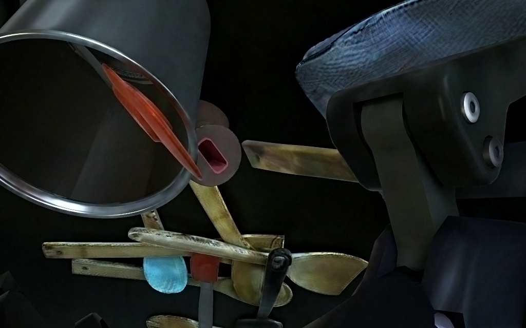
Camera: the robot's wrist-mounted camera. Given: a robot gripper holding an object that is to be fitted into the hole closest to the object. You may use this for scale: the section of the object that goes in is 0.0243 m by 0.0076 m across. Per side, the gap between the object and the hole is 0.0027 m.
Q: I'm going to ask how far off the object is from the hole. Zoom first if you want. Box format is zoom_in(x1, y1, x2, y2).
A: zoom_in(200, 80, 350, 230)
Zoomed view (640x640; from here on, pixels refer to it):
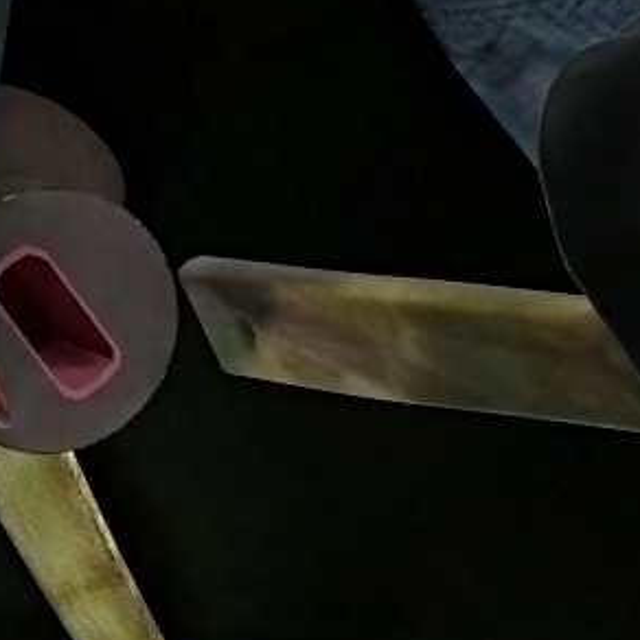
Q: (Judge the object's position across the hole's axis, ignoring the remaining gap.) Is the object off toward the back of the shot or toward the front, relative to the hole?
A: Toward the back
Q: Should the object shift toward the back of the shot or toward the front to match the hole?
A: Toward the front
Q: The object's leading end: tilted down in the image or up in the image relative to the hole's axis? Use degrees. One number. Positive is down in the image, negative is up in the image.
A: 5
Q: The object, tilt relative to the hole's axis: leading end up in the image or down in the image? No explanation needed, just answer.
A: Down
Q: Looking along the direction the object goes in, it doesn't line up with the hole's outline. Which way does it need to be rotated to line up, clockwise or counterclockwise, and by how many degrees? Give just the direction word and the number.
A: counterclockwise 11
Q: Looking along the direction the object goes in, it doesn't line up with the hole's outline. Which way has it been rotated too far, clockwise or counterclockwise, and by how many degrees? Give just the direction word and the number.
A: clockwise 11
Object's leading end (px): (211, 314)
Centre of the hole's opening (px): (54, 322)
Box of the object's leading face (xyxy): [175, 257, 245, 370]
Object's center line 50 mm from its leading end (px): (329, 328)
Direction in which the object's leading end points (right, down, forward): [-0.43, -0.07, 0.90]
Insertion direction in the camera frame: [-0.42, -0.15, 0.89]
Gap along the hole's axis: 22.4 mm
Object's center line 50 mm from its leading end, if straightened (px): (327, 351)
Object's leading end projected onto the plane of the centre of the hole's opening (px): (167, 300)
